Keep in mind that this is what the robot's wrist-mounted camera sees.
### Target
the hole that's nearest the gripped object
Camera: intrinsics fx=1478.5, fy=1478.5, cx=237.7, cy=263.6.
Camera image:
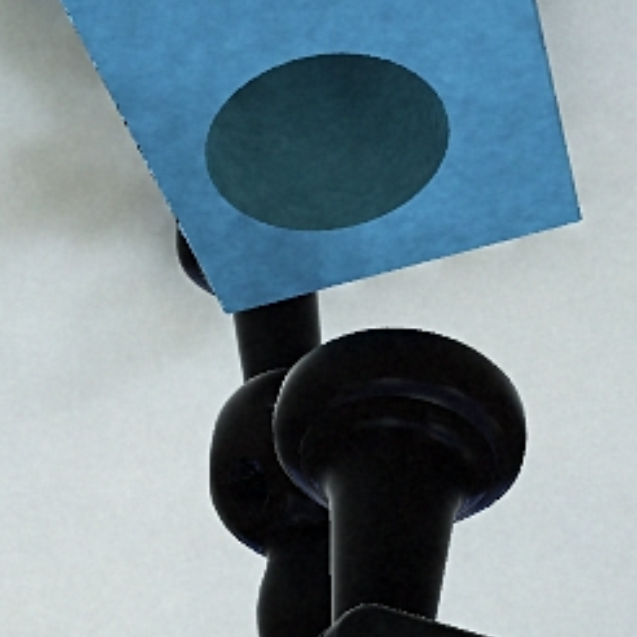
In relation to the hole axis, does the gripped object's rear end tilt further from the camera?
no

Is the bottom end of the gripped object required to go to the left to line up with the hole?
yes

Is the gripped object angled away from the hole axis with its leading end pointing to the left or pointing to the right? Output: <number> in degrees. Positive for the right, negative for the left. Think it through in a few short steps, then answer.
Leading end at (400, 410)
20 mm back along its center line: (387, 565)
If it were straight, that would be at (431, 579)
The difference has a component of 40.7 px to the left
At about 10.44 px/mm, that's 40.7 / 10.44 = 3.9 mm
Its rear end leans asin(3.9 / 20) = 11° that way, so its leading end points to the right
So: 11

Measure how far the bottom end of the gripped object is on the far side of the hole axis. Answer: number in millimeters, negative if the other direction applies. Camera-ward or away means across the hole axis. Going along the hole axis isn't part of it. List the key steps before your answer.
Leading end at (400, 410), hole at (327, 147)
Gap along the axis ≈ 31.6 mm
Pushed straight in, it lands at (360, 196)
Its miss has a component of 53.8 px further from the camera
Scale that way ≈ 5.95 px/mm
Offset = 53.8 / 5.95 = 9.0 mm
So: 9.0
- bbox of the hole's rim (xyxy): [205, 53, 449, 230]
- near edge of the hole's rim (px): (310, 55)
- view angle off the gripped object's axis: 48 deg
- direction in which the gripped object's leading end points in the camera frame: [0.14, -0.67, 0.73]
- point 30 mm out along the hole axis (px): (362, 352)
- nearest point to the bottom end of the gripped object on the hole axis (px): (364, 364)
